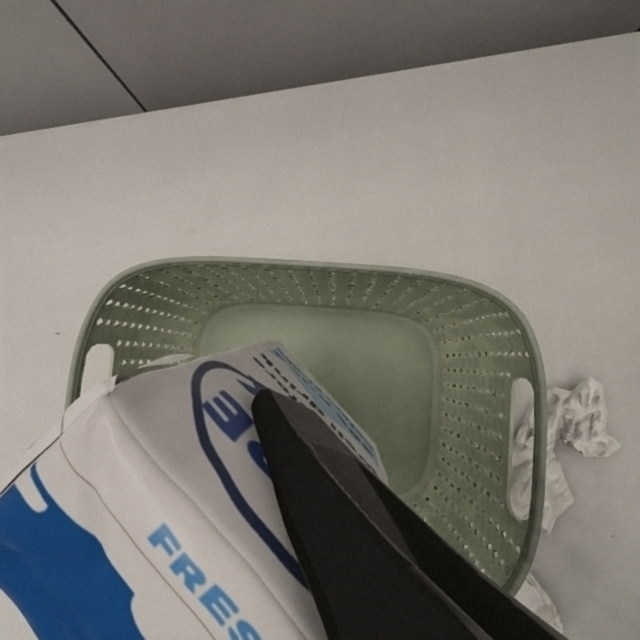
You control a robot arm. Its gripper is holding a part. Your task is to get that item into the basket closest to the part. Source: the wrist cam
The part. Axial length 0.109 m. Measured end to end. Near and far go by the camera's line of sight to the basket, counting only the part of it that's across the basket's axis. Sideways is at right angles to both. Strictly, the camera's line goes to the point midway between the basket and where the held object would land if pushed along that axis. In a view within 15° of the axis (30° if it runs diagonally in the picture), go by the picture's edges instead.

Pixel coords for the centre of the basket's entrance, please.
(293, 433)
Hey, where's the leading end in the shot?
(298, 418)
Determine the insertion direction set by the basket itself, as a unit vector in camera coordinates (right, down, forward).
[0.07, 0.06, 1.00]
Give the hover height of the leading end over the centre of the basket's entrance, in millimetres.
2.5 mm
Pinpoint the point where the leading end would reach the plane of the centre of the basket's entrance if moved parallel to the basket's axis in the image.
(299, 417)
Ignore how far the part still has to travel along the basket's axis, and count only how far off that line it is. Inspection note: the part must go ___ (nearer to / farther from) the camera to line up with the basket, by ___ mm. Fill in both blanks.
Farther from, 7.2 mm
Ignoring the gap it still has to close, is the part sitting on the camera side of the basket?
Yes
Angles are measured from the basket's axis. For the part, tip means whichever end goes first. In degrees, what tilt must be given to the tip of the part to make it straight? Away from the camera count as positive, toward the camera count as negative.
+4°
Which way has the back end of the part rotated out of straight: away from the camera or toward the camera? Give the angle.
Away from the camera, 4°
